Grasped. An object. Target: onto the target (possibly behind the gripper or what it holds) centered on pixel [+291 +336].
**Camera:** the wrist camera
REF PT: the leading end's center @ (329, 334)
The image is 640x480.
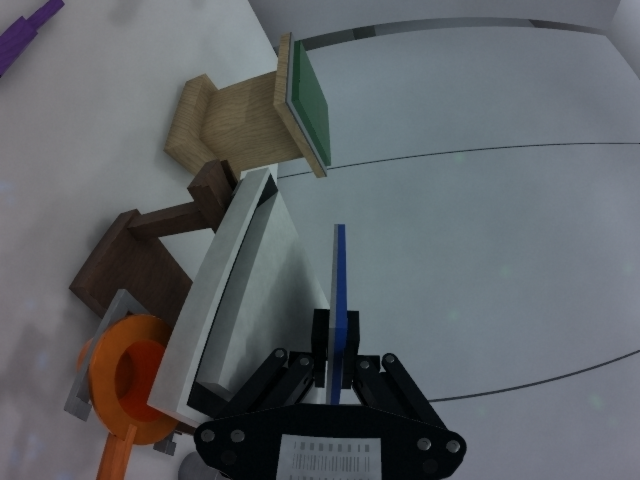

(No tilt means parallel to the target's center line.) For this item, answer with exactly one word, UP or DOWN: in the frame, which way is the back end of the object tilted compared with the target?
DOWN
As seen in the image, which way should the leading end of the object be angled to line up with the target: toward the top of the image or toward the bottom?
bottom
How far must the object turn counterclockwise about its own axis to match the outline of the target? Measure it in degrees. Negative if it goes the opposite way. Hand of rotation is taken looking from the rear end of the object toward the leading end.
16
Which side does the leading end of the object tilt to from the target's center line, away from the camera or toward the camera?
Toward
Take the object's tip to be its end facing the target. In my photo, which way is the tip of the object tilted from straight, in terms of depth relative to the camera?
Toward the camera
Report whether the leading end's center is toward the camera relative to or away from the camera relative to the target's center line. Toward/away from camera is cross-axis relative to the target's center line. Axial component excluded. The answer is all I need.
Away
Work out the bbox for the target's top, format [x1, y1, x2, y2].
[176, 165, 330, 464]
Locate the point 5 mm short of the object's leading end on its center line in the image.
(337, 334)
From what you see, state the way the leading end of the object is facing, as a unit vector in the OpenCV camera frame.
[-1.00, -0.04, 0.05]
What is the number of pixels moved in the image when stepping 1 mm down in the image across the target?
1.7
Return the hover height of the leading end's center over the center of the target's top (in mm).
20.2 mm
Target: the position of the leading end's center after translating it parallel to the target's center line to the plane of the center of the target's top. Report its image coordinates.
(298, 335)
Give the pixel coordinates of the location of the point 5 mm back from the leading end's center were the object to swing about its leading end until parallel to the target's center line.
(337, 334)
